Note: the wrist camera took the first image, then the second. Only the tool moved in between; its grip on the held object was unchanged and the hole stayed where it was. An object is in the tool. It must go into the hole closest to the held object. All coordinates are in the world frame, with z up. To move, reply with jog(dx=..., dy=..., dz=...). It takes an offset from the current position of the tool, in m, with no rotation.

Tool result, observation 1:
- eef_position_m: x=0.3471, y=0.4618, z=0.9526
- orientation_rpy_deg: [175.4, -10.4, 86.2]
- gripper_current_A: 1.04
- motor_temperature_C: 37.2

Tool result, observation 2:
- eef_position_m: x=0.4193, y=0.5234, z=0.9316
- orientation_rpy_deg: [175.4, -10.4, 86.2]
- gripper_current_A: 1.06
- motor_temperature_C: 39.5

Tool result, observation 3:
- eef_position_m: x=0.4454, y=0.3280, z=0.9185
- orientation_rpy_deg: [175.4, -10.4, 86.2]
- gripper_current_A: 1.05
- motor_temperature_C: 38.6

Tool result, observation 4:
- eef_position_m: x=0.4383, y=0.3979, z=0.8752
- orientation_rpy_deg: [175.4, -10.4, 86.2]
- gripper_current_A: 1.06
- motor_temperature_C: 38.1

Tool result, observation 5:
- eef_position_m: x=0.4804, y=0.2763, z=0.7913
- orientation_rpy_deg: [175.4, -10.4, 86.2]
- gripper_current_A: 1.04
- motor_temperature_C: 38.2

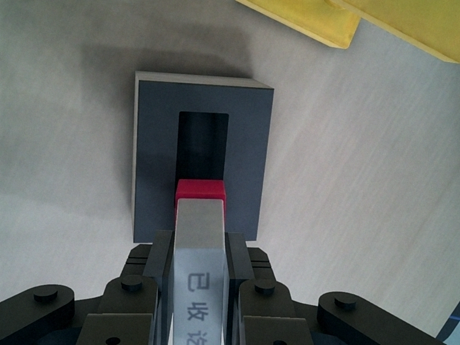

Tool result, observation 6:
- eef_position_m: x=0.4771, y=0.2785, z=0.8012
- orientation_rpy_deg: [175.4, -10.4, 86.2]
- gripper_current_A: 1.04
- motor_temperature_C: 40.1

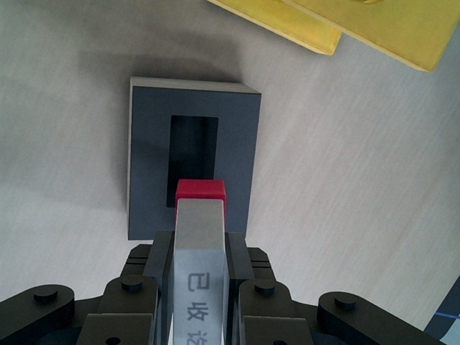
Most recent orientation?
[175.4, -10.4, 86.2]
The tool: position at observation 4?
x=0.4383, y=0.3979, z=0.8752
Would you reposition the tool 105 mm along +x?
jog(dx=0.1050, dy=0.0000, dz=0.0000)
